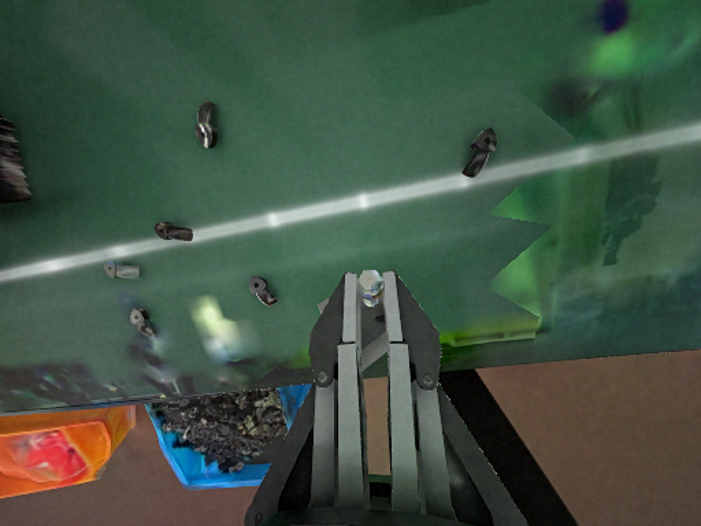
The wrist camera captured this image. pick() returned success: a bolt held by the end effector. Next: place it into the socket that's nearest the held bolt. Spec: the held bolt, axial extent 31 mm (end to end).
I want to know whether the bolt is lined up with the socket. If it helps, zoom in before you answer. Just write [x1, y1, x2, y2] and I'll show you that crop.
[300, 230, 440, 370]
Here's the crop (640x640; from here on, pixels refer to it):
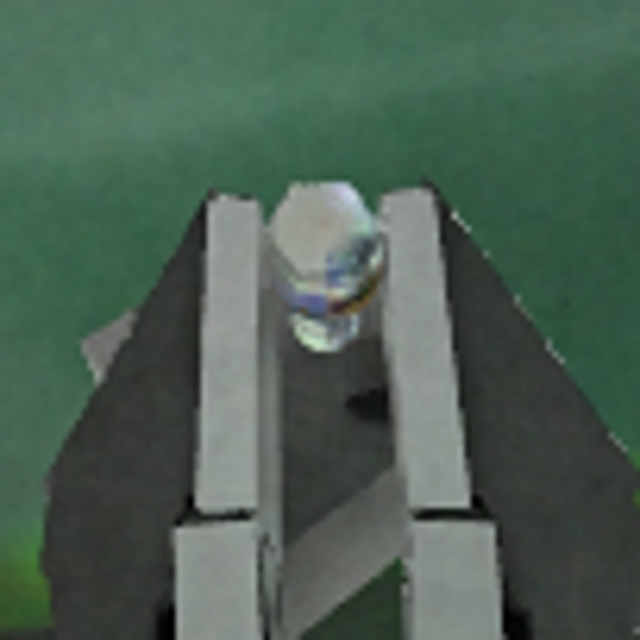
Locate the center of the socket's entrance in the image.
[380, 377]
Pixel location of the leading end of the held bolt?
[326, 320]
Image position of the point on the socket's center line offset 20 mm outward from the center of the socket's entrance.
[381, 309]
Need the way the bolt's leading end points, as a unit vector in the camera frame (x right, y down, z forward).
[0.10, 0.52, 0.85]
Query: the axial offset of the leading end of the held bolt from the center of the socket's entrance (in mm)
18 mm
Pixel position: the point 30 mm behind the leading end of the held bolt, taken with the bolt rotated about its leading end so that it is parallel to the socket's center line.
[319, 190]
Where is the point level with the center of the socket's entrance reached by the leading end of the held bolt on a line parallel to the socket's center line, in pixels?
[329, 379]
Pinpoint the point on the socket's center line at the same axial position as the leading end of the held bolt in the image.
[381, 318]
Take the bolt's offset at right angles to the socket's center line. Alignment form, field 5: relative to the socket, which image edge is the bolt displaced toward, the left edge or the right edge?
Left edge
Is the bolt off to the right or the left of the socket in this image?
The left
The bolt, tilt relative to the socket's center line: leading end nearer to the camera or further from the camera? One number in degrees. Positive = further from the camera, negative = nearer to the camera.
+11
